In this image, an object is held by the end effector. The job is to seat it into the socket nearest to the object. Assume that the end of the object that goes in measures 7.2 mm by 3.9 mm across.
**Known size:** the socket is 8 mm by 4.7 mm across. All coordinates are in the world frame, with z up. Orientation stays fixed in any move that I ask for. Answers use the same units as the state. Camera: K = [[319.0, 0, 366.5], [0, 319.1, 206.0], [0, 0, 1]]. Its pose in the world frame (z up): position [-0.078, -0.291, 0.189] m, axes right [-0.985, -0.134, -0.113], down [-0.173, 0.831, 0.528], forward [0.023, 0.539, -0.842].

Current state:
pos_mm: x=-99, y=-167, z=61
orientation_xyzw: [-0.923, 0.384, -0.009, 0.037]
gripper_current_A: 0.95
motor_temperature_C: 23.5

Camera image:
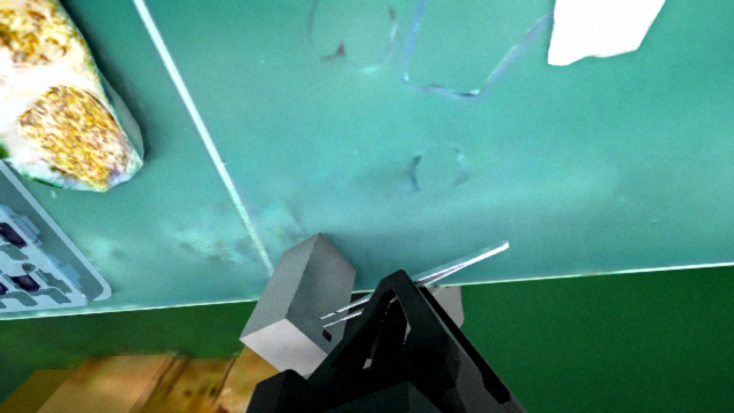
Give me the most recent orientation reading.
[-0.923, 0.384, -0.009, 0.037]

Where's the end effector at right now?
x=-99, y=-167, z=61
